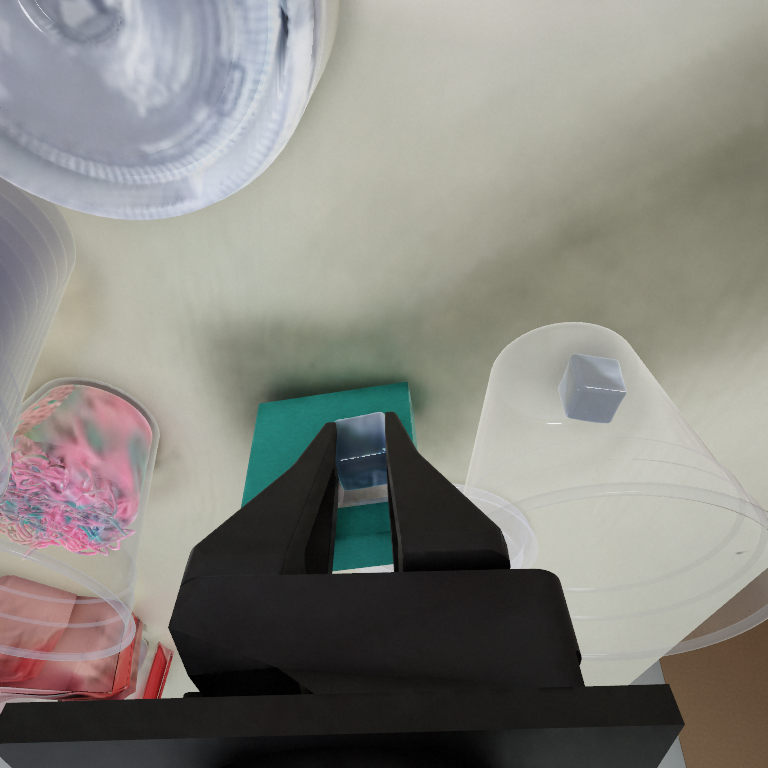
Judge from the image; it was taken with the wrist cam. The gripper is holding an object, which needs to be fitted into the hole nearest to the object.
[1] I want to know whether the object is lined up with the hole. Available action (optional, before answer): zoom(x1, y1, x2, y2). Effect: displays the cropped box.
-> zoom(300, 420, 450, 570)
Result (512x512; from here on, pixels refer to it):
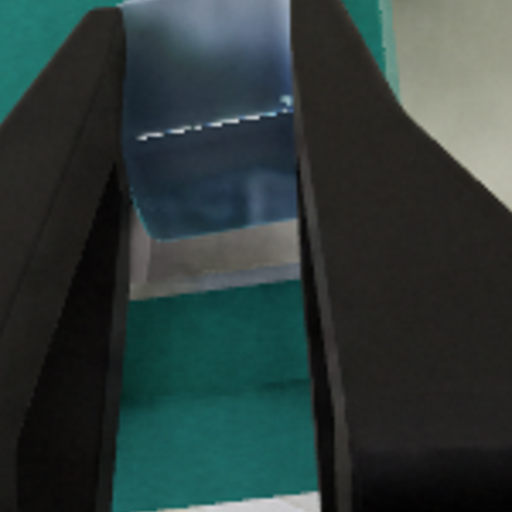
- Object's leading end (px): (236, 158)
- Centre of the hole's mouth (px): (223, 187)
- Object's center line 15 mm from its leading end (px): (207, 70)
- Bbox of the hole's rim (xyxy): [119, 96, 332, 285]
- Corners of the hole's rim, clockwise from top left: (124, 123), (322, 96), (332, 258), (119, 285)
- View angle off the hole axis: 39°
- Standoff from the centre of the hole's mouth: 6.2 mm
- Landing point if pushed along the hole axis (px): (248, 196)
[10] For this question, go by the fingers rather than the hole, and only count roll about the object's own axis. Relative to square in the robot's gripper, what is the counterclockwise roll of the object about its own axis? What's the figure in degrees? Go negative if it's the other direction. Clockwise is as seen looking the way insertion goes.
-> 5
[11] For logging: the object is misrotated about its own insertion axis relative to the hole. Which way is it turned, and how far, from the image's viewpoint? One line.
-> counterclockwise 3 degrees
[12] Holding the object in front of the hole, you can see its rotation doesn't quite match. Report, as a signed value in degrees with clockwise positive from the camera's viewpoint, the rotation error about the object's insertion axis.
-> -3 degrees
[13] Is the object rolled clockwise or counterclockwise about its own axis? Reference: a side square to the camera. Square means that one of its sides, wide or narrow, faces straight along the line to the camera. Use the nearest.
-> Clockwise
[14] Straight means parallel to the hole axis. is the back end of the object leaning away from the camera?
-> no
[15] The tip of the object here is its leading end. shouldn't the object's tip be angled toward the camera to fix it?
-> yes
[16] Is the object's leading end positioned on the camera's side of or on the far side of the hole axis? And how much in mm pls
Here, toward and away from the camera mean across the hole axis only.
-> Camera's side, 2.1 mm
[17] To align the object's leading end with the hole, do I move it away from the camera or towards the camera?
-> Away
